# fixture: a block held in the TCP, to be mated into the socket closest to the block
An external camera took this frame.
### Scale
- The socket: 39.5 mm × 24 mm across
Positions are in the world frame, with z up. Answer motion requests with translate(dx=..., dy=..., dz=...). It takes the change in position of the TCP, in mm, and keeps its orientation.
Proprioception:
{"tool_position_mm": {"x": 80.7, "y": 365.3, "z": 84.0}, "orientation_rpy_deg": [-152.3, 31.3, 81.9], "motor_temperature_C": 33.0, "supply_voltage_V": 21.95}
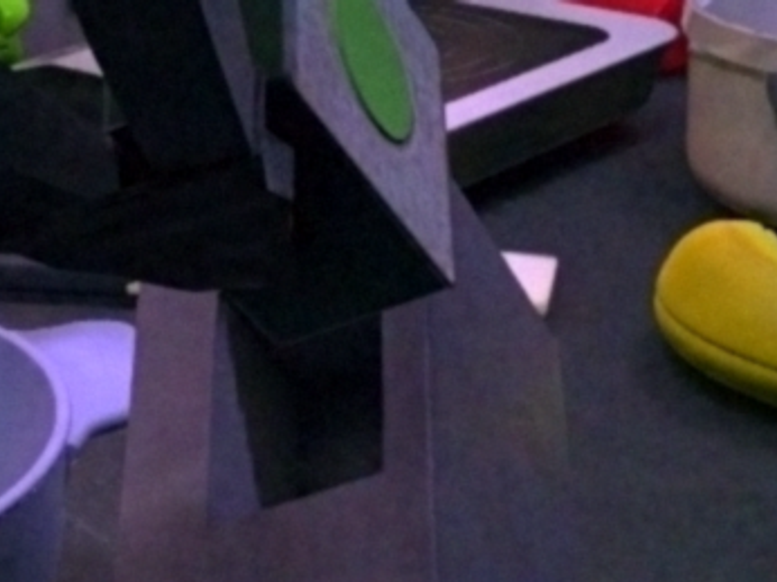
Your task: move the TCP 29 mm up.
translate(dx=0.0, dy=0.0, dz=29.0)
